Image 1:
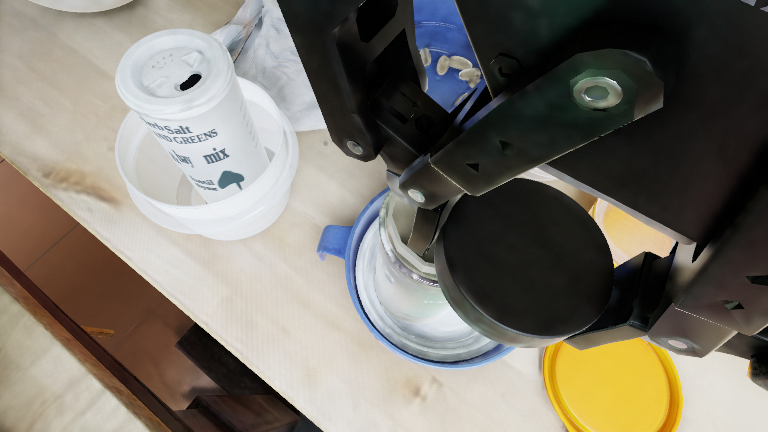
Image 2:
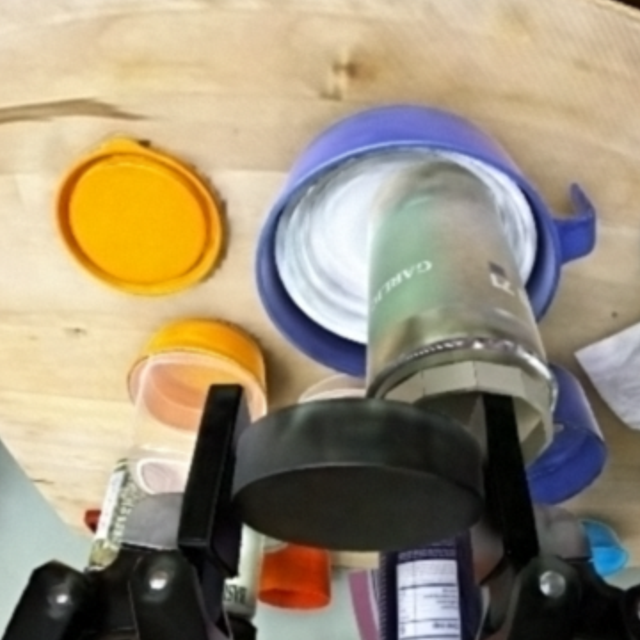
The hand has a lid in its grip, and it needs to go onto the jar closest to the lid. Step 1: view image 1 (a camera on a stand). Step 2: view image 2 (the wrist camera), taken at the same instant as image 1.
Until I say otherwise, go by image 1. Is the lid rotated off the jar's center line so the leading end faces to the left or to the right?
left
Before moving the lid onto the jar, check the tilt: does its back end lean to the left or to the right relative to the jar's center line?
right
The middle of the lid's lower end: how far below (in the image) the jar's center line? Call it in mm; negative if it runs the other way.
23.0
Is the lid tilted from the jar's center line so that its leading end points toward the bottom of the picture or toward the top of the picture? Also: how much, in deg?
down, 4.9°
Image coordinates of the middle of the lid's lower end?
(513, 265)
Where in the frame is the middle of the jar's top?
(449, 212)
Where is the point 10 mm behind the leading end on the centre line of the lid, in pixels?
(526, 252)
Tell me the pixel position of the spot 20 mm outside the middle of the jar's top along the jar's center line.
(461, 187)
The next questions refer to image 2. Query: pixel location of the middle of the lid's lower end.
(358, 462)
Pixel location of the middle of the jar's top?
(465, 444)
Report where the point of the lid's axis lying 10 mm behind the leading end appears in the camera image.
(358, 507)
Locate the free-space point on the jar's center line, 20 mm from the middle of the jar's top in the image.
(473, 519)
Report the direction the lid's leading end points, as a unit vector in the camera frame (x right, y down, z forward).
[0.02, -0.84, 0.54]
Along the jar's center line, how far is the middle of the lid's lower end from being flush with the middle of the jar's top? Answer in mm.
12.4 mm
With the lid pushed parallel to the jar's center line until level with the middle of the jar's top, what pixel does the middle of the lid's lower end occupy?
(359, 413)
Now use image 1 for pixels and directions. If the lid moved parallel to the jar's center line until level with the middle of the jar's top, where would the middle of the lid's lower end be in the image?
(501, 275)
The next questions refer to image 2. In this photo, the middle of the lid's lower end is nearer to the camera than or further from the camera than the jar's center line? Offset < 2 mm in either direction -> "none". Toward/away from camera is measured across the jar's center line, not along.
nearer
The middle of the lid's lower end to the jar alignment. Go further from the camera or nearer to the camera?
further
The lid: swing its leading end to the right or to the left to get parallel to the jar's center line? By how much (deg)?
left, 0.7°
